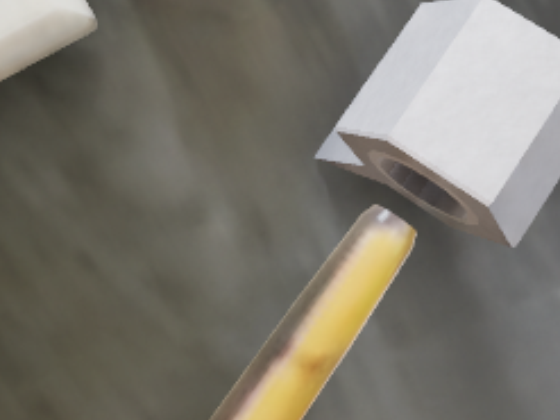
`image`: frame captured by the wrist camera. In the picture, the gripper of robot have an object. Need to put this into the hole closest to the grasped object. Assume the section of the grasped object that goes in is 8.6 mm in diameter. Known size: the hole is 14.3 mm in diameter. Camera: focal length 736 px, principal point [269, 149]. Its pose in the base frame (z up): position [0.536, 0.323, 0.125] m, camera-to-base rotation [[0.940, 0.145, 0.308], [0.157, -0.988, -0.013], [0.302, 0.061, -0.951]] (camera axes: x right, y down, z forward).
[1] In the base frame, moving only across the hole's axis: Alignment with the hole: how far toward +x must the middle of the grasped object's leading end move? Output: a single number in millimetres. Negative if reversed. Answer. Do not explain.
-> 3.2
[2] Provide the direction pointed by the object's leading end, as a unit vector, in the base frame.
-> [0.46, 0.89, 0.04]
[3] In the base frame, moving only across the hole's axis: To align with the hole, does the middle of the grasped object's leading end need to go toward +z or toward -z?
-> -z
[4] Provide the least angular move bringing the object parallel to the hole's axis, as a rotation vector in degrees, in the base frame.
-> [-2, 1, 0]
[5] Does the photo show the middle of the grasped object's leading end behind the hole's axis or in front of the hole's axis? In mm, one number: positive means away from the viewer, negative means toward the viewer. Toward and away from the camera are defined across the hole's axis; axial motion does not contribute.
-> -6.7
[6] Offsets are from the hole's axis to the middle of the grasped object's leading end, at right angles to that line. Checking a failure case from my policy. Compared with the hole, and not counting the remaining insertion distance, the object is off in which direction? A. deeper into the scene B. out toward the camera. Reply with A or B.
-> B
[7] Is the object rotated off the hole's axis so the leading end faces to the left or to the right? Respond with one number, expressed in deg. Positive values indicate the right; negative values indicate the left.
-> 1
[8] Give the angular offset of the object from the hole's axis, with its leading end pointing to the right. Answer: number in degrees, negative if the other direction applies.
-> 1
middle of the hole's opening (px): [421, 188]
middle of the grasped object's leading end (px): [395, 218]
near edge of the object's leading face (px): [397, 215]
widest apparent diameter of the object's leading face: 58 px
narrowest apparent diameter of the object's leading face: 7 px
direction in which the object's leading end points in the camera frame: [0.58, -0.81, 0.10]
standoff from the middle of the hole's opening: 6.5 mm
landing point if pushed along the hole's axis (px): [423, 176]
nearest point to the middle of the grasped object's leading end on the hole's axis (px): [395, 227]
